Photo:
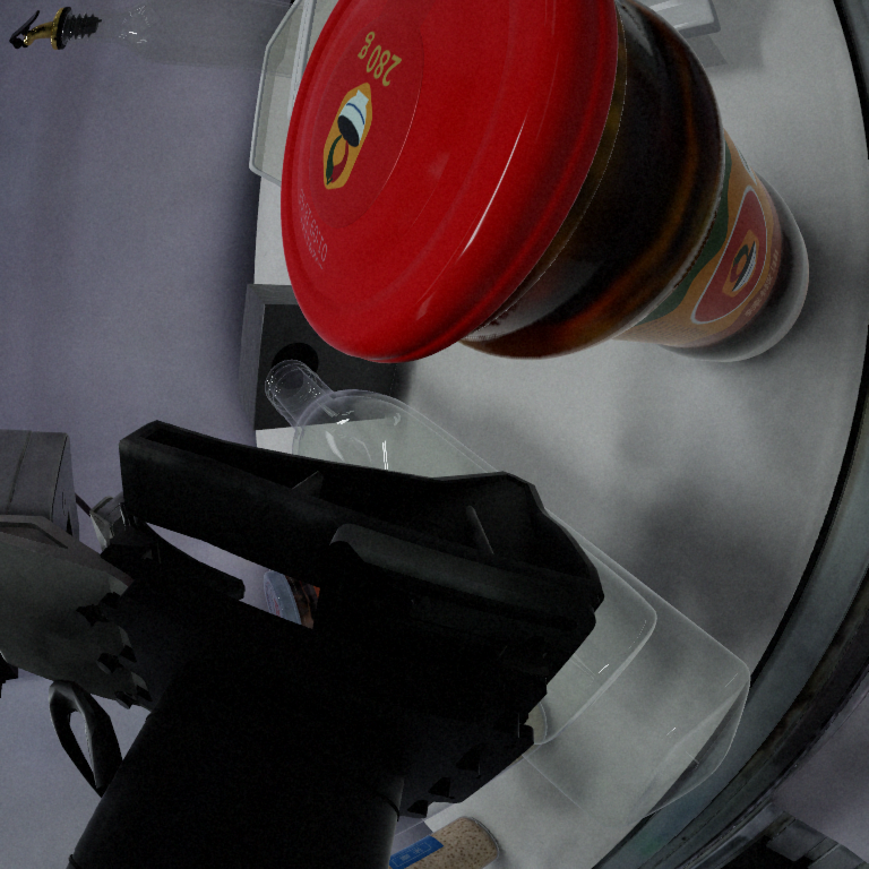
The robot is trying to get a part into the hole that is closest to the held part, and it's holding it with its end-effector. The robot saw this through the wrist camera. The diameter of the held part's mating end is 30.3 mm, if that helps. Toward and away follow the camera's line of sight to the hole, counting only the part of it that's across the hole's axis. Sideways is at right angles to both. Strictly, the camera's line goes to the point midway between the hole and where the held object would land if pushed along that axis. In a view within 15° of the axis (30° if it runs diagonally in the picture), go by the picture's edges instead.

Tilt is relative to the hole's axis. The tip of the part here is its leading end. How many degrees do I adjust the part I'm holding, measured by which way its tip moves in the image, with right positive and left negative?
5°

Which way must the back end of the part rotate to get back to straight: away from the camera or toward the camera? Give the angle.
Toward the camera, 4°

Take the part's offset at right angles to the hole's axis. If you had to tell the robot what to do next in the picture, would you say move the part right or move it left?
I'd say move it right.
